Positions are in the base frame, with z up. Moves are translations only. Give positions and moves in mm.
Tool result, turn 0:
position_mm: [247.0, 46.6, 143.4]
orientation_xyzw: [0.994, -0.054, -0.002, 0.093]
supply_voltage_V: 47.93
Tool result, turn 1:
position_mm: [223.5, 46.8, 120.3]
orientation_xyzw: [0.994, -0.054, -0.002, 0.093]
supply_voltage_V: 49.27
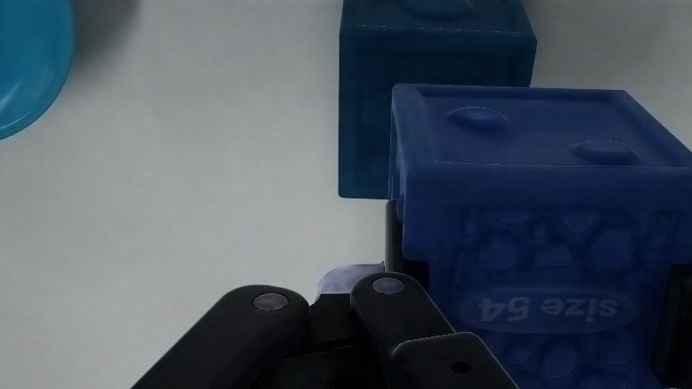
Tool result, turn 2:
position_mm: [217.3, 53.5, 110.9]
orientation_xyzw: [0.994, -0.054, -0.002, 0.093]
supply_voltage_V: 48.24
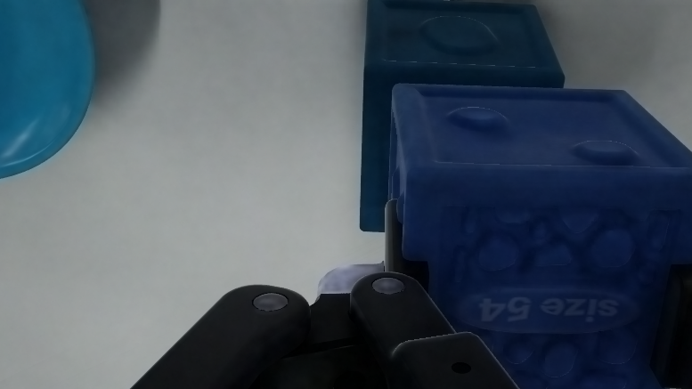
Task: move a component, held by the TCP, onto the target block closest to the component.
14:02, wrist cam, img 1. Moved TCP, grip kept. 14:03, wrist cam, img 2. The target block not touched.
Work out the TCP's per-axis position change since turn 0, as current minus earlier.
[-29.7, 6.9, -32.5]
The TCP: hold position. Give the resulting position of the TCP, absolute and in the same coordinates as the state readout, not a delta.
[217.3, 53.5, 110.9]
